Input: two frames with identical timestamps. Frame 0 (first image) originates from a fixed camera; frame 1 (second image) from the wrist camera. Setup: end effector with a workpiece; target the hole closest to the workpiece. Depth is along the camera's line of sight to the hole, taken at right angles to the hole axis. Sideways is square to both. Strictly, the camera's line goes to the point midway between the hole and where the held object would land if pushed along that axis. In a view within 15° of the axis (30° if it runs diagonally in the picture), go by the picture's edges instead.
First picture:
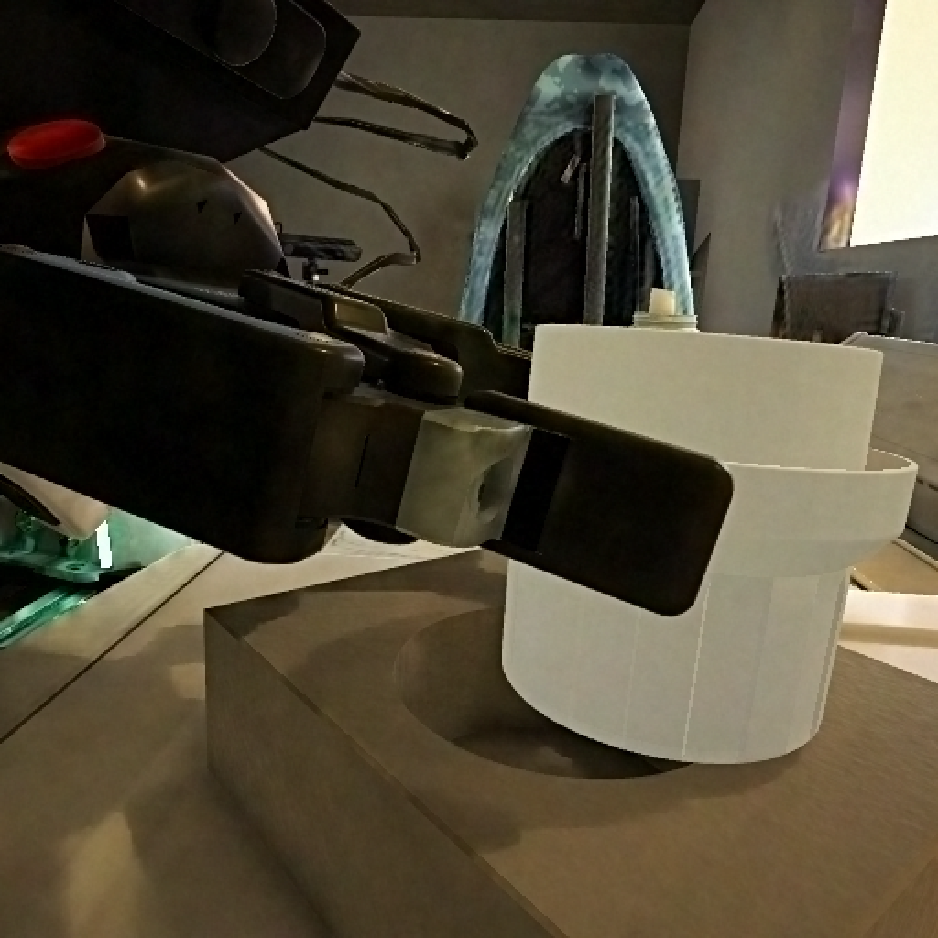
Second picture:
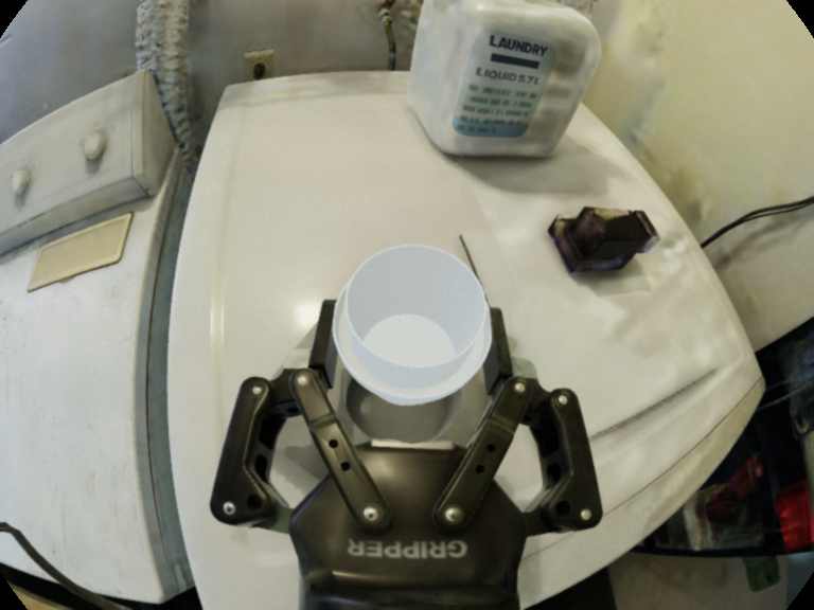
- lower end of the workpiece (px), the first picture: (652, 683)
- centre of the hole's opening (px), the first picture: (561, 673)
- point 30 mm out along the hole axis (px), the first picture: (574, 531)
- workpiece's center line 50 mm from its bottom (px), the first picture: (688, 422)
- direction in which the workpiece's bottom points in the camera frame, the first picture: [-0.09, 0.98, 0.16]
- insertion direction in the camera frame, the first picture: [-0.06, 0.97, 0.22]
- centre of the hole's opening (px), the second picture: (403, 388)
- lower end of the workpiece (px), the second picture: (407, 357)
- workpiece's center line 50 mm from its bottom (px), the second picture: (414, 316)
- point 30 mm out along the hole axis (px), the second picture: (410, 372)
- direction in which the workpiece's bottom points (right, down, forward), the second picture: [-0.06, 0.50, 0.87]
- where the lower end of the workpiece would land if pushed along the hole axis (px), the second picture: (406, 358)
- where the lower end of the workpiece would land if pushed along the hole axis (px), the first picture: (651, 698)
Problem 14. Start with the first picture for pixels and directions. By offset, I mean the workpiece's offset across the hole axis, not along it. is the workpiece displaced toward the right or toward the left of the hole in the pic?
toward the right
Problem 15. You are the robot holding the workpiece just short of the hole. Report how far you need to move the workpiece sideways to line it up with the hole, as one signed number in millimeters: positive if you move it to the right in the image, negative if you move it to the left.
-17.7 mm
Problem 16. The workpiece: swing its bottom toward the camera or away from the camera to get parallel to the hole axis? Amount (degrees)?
away, 4°
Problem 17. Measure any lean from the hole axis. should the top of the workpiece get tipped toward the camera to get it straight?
yes
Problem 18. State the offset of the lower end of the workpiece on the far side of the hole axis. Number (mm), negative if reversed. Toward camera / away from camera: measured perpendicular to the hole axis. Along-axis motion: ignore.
-3.9
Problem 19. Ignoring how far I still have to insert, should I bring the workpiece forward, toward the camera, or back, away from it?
I should bring it back.
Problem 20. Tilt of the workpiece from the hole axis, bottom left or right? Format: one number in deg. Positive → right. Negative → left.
-1
